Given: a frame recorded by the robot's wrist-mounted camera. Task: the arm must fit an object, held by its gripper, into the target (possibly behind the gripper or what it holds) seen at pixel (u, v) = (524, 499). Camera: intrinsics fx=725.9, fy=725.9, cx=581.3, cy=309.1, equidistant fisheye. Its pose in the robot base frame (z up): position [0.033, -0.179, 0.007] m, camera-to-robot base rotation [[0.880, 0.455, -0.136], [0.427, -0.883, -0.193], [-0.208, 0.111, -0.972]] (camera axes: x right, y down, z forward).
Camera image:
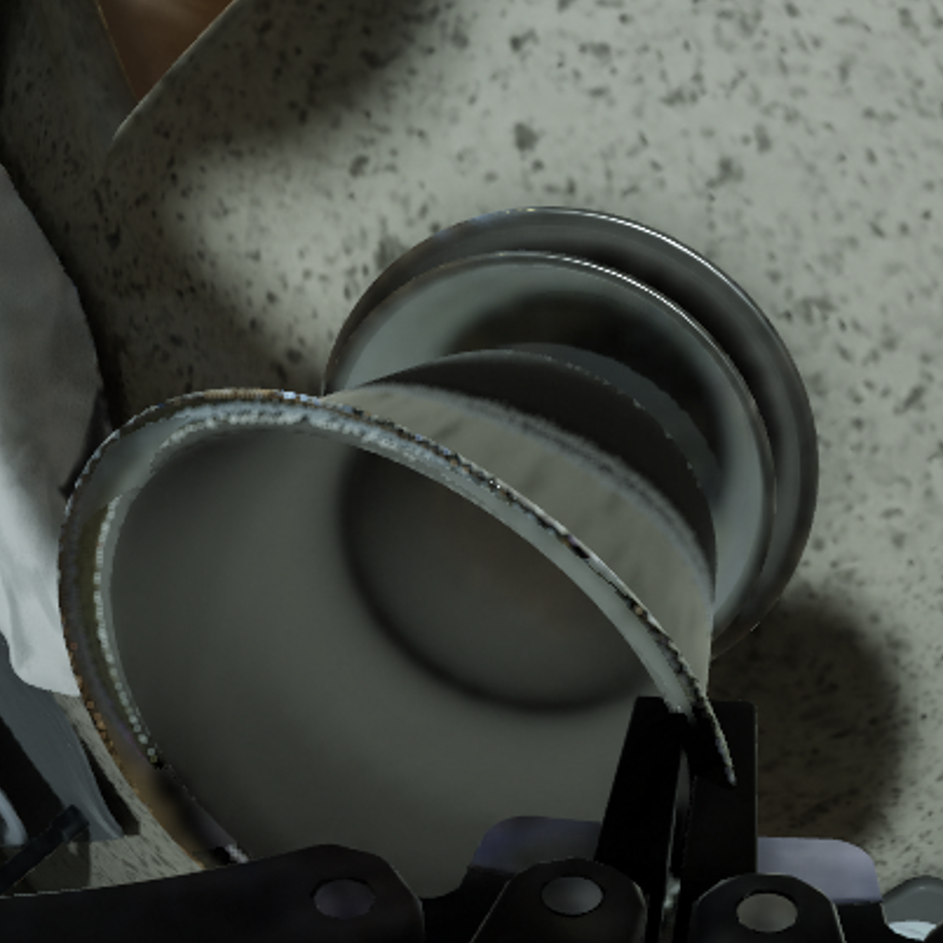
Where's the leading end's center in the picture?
(513, 546)
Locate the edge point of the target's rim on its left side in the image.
(322, 475)
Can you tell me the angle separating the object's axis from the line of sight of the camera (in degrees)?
30°
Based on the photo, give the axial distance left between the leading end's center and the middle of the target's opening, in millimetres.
6.3 mm
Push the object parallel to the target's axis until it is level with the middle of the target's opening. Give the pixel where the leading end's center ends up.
(521, 534)
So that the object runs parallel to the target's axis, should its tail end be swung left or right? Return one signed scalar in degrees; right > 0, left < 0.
1
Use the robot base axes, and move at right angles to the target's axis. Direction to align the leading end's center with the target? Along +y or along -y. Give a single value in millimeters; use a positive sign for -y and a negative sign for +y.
-8.5
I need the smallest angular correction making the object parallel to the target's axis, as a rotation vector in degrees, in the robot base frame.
[0, 1, 0]
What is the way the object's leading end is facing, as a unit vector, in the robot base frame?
[0.02, 0.00, -1.00]
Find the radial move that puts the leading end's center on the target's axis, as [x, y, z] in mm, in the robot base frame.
[-3.0, 8.5, 0.0]
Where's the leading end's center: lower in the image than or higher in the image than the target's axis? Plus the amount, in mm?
Lower, 9.0 mm
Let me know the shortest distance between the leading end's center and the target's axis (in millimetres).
9.0 mm
